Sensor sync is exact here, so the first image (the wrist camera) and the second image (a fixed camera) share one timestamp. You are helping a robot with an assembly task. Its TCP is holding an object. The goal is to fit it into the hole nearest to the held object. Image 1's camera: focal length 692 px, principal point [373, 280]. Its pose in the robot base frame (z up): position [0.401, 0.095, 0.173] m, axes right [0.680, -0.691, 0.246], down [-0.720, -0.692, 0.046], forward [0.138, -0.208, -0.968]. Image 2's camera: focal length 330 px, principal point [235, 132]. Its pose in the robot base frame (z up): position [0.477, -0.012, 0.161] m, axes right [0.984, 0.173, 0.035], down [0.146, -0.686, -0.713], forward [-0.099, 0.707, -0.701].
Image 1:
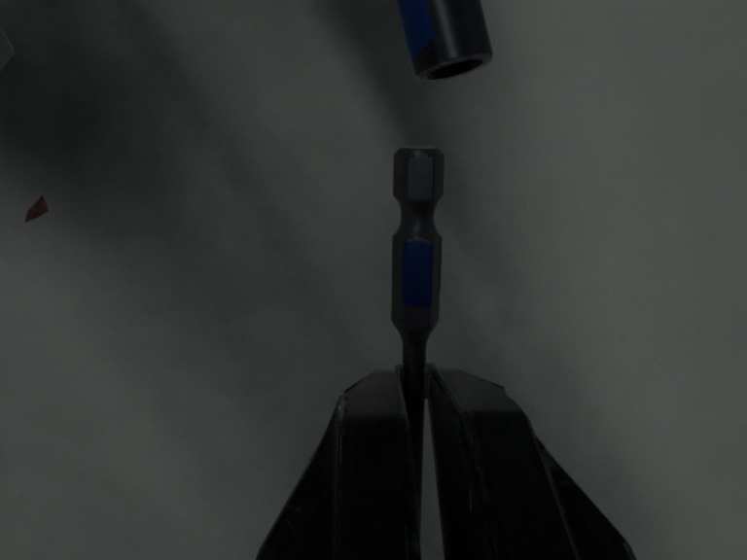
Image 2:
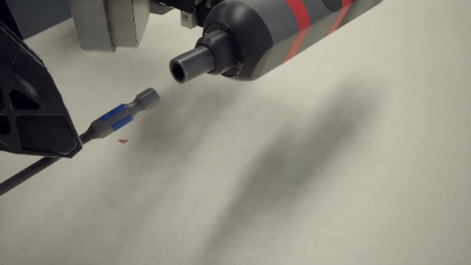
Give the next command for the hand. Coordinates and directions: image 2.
Tilt the object's back end 5 degrees up in the image and 18 degrees toward the camera, pivoting on its leading end. Move the object 3.9 mm up in the image and 8.7 mm toward the camera. Then slide it straight in.
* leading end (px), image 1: [419, 147]
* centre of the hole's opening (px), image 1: [454, 69]
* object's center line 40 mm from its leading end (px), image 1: [412, 408]
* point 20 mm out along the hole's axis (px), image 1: [490, 222]
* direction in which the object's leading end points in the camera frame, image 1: [0.01, -0.96, -0.27]
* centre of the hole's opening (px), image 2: [177, 71]
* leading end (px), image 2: [156, 94]
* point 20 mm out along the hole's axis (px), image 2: [133, 93]
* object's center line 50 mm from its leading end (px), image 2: [33, 169]
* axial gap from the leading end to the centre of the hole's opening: 7.6 mm
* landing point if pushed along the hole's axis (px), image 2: [172, 86]
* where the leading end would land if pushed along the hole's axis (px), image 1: [406, 93]
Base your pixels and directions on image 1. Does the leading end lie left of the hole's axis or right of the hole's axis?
left
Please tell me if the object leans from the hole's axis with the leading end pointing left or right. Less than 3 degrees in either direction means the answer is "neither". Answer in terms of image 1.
right
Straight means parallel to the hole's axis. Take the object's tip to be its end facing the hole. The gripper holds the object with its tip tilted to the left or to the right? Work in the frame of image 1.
The tip is tilted to the right.
